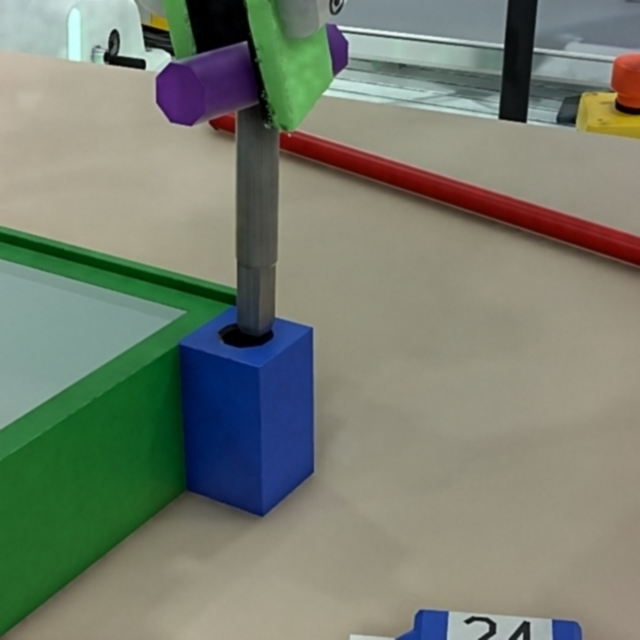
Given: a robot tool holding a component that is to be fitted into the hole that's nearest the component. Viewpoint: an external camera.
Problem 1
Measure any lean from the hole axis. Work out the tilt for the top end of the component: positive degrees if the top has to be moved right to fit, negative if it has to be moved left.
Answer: -2°
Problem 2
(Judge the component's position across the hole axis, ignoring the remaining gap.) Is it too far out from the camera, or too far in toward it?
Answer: Too far in toward the camera, 1.4 mm.
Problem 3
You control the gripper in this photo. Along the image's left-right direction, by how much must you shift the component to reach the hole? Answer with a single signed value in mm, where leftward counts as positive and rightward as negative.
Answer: +2.9 mm
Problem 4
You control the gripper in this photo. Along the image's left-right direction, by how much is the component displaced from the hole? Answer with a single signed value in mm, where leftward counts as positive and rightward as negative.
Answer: -2.9 mm
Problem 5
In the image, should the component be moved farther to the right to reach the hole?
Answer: No
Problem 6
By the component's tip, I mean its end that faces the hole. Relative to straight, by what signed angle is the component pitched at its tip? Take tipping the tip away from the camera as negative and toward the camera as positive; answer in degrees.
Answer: +4°
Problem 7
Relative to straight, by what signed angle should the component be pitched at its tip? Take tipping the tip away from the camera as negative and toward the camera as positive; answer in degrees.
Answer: -4°
